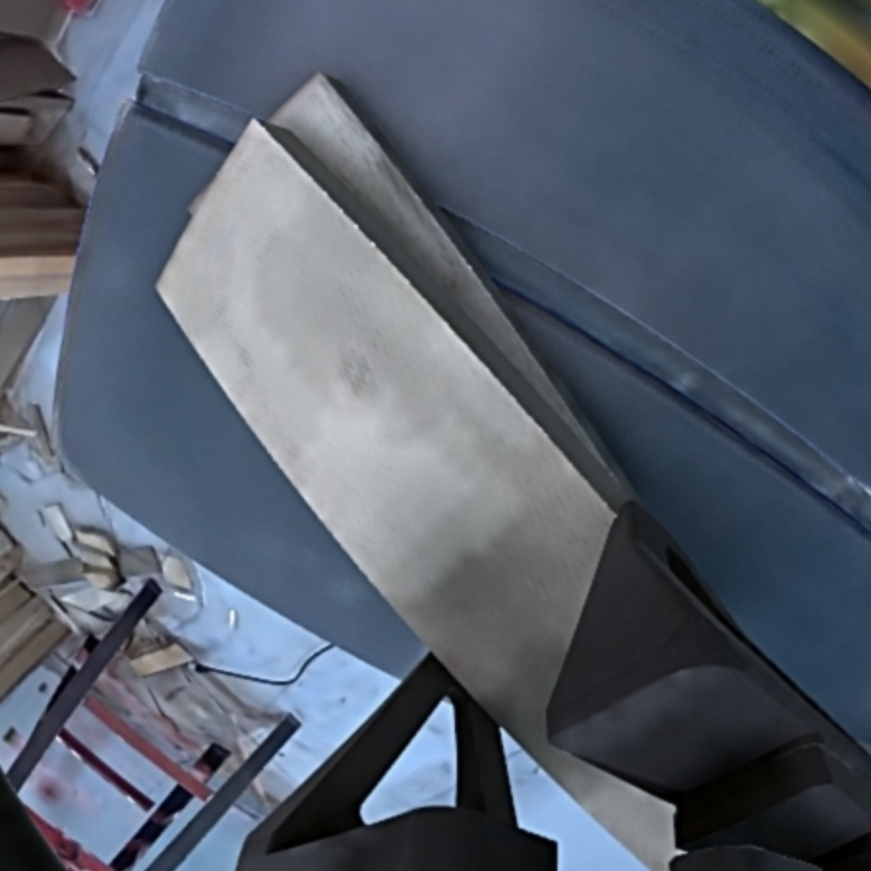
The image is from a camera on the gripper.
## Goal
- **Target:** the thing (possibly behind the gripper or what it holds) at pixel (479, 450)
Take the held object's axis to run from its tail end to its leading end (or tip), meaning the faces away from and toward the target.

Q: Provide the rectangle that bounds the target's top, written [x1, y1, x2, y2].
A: [184, 70, 727, 711]
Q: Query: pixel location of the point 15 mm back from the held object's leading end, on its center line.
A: (473, 543)
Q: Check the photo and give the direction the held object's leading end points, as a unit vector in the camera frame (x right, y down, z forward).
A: [0.36, -0.22, 0.91]
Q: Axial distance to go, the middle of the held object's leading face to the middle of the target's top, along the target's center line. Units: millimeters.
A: 37 mm
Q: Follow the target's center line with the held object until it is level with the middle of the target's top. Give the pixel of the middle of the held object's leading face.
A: (510, 460)
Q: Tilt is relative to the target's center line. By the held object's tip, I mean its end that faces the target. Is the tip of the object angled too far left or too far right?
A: Too far right
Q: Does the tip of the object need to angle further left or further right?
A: Further left
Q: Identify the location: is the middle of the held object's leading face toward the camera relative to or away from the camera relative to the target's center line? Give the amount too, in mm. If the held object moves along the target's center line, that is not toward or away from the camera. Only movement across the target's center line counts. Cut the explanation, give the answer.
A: 0 mm
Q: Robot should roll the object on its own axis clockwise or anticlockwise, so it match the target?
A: clockwise
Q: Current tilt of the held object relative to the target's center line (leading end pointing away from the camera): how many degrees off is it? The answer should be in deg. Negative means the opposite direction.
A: 7
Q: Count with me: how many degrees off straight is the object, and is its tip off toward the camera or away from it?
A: 7 degrees, away from the camera.
